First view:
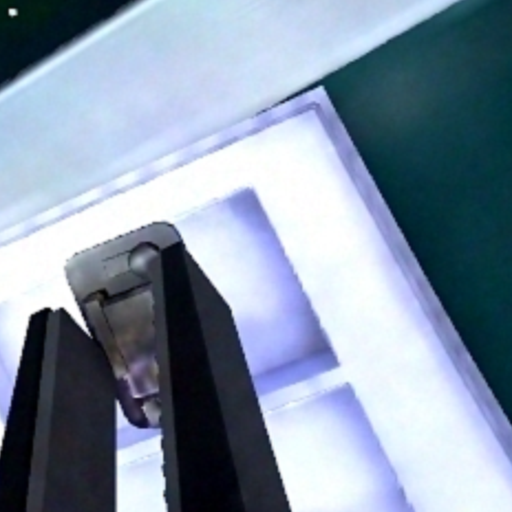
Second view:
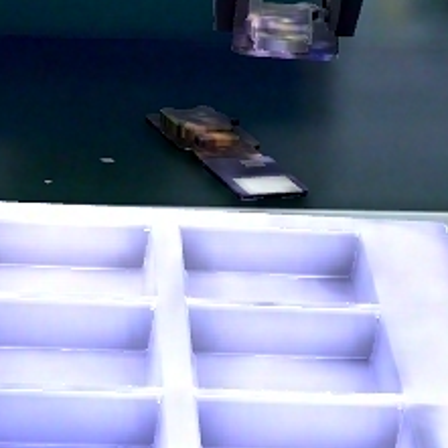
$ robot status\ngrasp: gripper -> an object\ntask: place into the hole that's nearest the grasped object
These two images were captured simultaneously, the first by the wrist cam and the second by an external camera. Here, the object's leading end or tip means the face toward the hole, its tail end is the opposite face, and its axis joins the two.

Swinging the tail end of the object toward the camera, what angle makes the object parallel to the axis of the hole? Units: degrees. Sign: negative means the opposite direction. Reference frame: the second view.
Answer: -1
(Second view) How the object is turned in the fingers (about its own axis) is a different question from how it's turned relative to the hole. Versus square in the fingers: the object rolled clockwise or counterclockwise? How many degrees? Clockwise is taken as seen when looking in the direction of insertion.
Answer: clockwise, 5°
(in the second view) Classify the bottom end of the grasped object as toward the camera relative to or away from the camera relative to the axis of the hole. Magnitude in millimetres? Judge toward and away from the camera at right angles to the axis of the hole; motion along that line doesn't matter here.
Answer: away, 12.5 mm
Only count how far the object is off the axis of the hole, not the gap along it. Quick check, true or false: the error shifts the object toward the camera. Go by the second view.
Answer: False
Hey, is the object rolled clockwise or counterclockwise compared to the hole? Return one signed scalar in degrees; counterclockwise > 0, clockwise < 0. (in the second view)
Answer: -4
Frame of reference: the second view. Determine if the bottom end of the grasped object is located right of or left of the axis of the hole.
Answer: left
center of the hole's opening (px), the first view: (218, 306)
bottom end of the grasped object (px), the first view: (152, 325)
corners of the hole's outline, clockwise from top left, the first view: (102, 250), (250, 181), (341, 365), (187, 424)
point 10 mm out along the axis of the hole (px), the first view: (212, 316)
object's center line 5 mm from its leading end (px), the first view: (147, 333)
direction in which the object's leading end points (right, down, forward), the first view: [0.23, -0.10, 0.97]
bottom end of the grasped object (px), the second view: (284, 35)
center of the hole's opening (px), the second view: (275, 262)
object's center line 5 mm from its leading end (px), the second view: (286, 15)
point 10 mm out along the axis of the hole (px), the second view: (277, 225)
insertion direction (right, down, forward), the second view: [-0.07, 0.93, 0.36]
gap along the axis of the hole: 55.7 mm
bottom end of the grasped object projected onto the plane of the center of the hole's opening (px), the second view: (272, 246)
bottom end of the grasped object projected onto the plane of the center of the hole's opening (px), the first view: (198, 266)
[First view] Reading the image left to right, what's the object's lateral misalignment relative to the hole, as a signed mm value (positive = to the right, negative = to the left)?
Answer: -5.7 mm
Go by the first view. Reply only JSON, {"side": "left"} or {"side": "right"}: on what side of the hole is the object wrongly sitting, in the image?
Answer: {"side": "left"}
